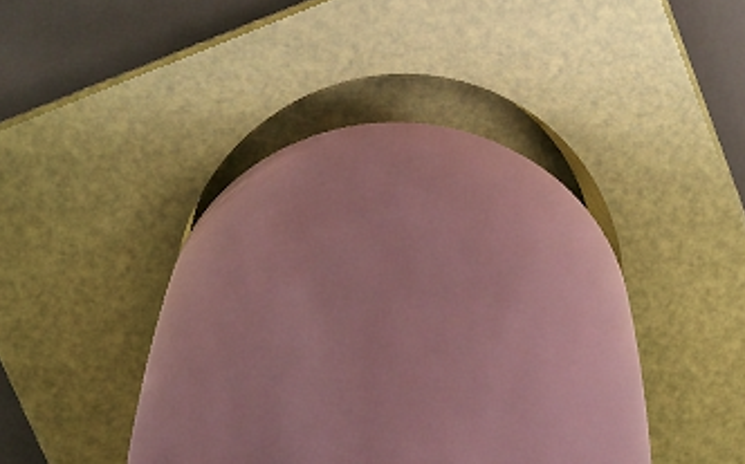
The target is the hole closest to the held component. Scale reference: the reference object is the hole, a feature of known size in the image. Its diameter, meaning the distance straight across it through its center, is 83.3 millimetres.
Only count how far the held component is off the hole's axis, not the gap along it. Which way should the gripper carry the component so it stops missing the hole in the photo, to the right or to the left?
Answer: It should carry it to the right.
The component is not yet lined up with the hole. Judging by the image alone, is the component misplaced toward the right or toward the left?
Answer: Toward the left
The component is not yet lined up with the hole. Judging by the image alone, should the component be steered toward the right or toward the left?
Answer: Toward the right
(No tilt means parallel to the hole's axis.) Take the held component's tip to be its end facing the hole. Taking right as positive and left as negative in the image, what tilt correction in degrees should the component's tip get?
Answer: -9°
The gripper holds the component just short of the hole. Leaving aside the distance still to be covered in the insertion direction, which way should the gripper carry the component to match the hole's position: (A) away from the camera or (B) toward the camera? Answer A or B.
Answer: B
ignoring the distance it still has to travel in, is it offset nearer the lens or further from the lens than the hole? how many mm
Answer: further from the lens, 3 mm
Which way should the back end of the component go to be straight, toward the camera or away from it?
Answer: Toward the camera, by 11°.
